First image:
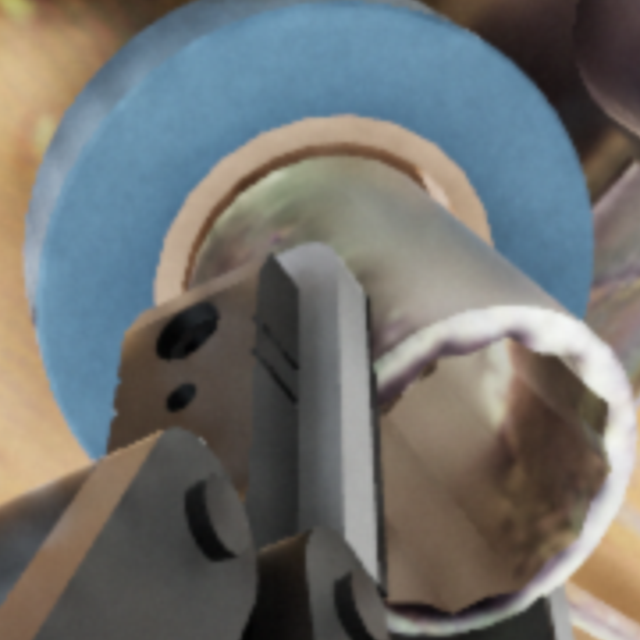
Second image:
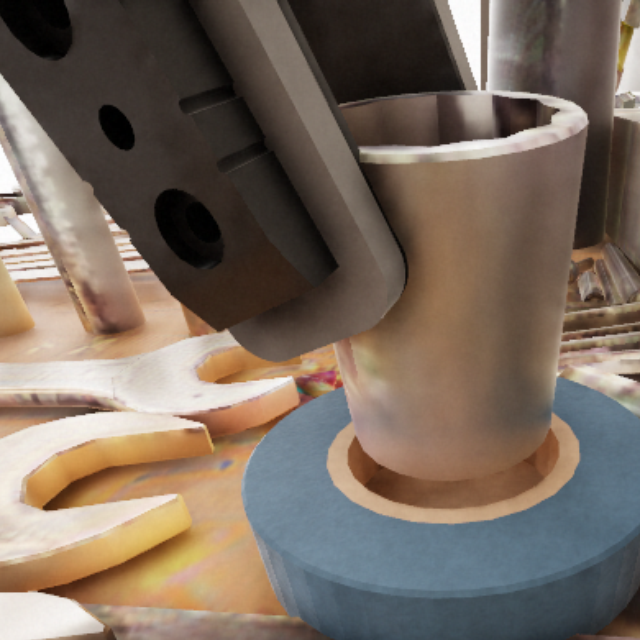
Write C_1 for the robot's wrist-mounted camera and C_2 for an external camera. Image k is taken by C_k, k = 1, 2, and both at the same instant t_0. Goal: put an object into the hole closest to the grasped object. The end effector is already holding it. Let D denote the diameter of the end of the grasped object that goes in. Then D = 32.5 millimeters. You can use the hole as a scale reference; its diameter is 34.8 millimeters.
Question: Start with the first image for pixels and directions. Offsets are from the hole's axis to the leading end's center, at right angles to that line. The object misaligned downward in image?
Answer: No
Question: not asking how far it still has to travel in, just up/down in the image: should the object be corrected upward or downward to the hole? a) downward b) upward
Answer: a
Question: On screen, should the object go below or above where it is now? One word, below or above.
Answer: below
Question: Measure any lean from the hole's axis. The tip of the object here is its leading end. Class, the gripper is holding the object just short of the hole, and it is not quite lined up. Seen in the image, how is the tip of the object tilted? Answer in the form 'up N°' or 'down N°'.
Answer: up 5°
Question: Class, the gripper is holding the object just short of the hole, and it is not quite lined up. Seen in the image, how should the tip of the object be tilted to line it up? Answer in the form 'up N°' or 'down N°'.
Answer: down 5°
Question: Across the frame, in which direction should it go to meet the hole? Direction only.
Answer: right
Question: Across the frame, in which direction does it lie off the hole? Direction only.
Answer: left
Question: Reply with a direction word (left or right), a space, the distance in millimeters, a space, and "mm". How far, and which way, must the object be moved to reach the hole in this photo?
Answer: right 2.0 mm
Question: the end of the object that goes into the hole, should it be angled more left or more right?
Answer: right
